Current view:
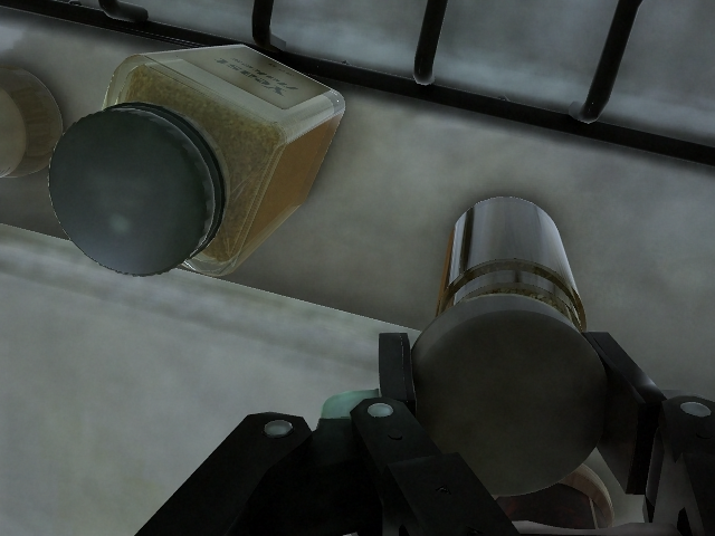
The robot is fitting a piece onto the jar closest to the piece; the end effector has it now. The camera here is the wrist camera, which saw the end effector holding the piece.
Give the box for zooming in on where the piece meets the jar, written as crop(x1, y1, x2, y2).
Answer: crop(330, 160, 650, 480)
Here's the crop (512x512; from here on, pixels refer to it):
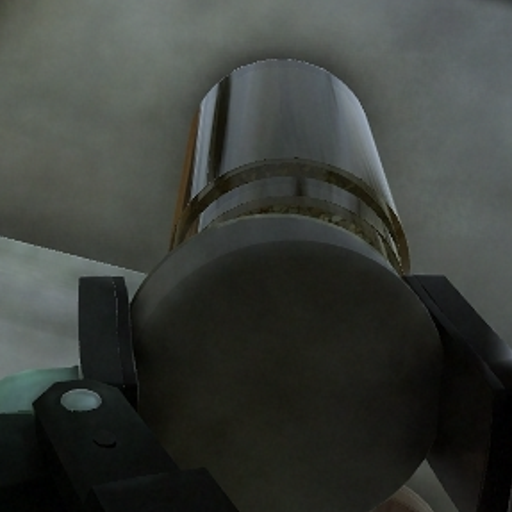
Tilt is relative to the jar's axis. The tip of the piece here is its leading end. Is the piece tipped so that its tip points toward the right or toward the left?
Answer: Its tip points toward the left.
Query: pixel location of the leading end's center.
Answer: (267,356)
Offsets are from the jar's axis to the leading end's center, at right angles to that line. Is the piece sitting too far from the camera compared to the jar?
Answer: No
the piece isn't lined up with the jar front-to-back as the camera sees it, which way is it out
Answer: forward, toward the camera
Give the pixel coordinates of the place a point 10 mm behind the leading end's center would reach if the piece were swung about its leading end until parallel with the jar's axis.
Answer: (268,392)
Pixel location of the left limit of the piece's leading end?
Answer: (117,369)
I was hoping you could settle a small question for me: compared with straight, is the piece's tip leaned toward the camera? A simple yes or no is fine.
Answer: No
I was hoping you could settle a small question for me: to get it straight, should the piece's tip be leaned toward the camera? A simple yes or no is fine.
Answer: Yes
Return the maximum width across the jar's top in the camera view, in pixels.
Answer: 235 px
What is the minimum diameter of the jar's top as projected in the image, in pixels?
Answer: 202 px
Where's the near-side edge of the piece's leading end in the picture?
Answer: (257,212)
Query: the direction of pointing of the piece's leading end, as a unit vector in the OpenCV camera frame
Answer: [0.01, -0.23, 0.97]
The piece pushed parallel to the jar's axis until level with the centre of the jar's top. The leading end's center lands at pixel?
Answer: (266,284)
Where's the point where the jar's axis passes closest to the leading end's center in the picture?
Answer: (293,376)
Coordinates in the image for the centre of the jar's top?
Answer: (288,301)
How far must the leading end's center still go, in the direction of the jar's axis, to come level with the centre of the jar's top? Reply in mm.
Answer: 24 mm
